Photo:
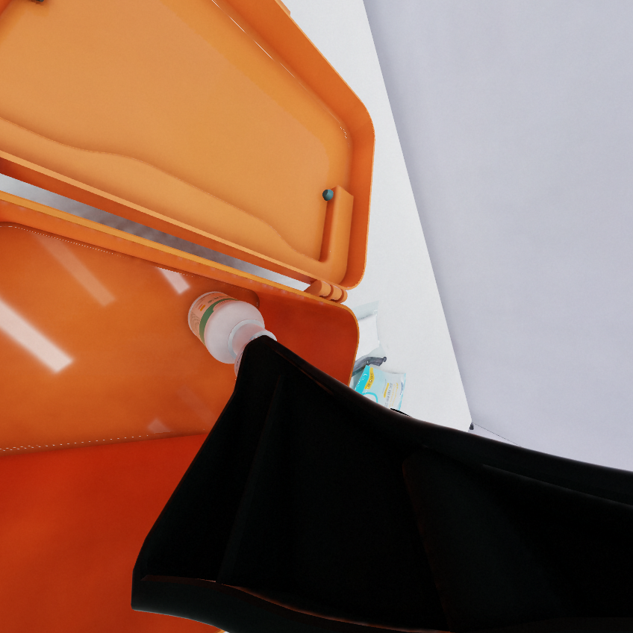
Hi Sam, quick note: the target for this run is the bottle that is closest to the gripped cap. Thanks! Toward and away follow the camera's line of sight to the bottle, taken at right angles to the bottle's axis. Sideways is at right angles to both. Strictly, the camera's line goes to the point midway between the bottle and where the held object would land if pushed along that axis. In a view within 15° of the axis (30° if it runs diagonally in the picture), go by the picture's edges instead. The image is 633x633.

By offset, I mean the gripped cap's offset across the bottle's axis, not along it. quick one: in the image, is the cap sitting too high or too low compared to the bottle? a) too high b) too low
b
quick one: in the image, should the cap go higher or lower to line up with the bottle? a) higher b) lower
a
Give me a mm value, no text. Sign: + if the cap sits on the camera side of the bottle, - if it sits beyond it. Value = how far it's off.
2.1
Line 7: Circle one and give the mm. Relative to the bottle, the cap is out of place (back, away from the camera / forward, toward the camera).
Forward, toward the camera, 2.1 mm
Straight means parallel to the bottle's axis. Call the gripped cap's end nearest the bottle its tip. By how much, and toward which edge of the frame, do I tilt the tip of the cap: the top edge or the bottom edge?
5° toward the bottom edge
